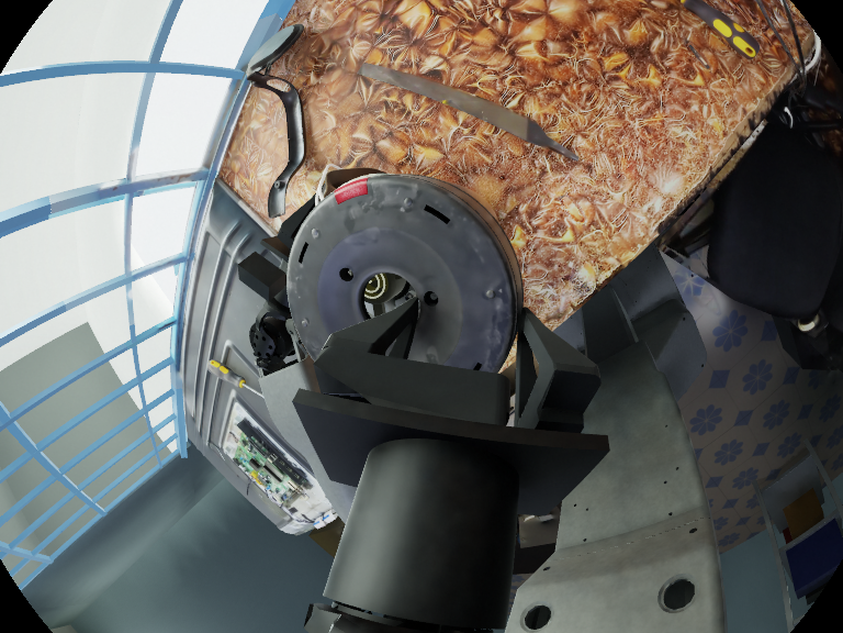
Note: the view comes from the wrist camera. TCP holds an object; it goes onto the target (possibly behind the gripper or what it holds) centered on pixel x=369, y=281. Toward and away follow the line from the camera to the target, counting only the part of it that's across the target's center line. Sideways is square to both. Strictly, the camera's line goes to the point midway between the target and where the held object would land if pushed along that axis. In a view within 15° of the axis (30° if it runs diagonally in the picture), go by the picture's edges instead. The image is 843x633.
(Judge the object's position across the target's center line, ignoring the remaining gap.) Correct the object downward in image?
No
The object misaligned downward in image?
Yes
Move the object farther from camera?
Yes
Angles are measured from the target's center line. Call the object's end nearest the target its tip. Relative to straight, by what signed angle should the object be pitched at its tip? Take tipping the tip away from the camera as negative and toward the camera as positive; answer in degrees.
+4.3°
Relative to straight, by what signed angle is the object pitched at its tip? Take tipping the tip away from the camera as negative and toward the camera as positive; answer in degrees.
-4.3°
